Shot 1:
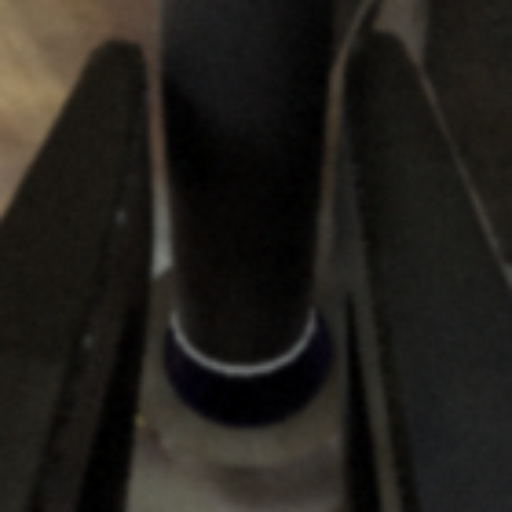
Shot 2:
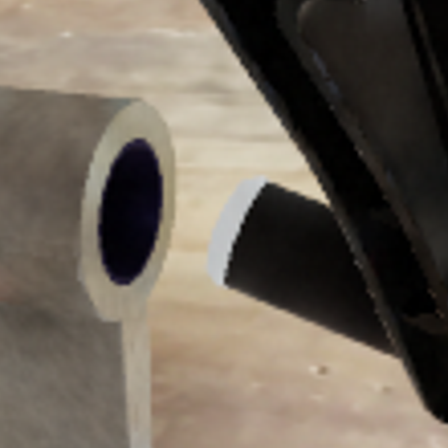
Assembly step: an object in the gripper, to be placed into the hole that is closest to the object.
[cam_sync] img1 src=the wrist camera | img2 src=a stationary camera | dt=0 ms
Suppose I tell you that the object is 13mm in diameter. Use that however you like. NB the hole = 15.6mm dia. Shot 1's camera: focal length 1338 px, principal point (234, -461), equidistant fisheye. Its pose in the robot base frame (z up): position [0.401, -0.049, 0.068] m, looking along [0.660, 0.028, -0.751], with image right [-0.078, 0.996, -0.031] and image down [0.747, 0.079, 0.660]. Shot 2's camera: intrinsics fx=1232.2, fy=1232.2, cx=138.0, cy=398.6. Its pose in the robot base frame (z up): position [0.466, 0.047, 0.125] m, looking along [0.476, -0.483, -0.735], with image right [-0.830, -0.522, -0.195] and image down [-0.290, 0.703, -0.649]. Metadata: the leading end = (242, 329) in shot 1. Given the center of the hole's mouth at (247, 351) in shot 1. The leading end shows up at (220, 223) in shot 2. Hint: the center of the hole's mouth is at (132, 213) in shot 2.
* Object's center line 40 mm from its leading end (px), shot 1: (245, 55)
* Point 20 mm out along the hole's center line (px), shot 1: (233, 299)
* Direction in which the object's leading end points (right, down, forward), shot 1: [0.00, 0.91, 0.42]
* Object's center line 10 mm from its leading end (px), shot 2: (301, 256)
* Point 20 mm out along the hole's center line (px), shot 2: (294, 235)
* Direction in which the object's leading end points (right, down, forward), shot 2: [-0.89, -0.40, 0.21]
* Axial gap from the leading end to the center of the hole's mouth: 11.3 mm
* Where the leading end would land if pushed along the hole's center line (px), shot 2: (130, 210)
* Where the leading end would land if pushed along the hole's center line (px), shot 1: (250, 356)
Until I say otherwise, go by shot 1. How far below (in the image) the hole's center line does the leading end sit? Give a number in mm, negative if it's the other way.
0.6
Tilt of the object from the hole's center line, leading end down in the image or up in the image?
Down
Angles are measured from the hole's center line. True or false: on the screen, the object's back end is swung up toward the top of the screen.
True
